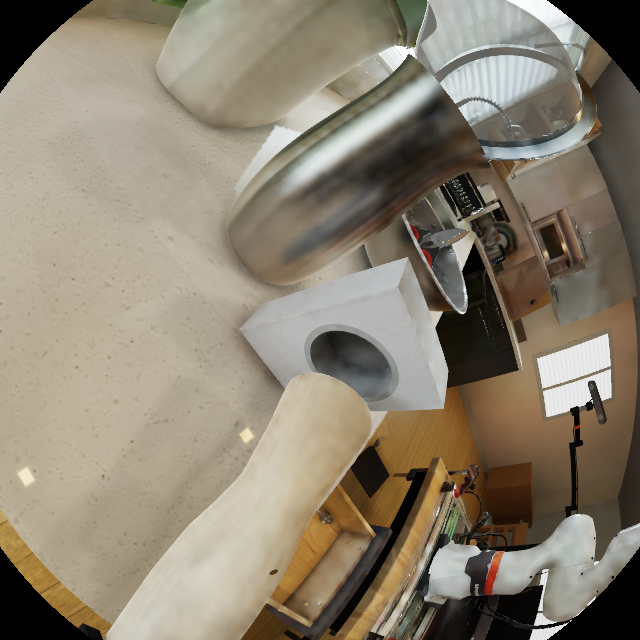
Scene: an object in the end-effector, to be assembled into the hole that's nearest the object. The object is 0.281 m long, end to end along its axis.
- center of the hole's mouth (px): (350, 367)
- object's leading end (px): (333, 402)
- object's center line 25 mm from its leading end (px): (307, 446)
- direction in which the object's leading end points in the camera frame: [0.46, -0.57, 0.69]
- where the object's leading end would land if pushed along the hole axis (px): (348, 372)

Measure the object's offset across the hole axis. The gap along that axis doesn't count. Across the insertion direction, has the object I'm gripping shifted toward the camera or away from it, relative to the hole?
It has shifted away from the camera.

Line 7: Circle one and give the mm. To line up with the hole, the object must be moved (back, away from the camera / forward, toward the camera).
Forward, toward the camera, 4.4 mm

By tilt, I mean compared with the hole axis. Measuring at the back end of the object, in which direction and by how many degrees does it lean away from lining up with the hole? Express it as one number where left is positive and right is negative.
+3°
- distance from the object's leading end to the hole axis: 4.4 mm
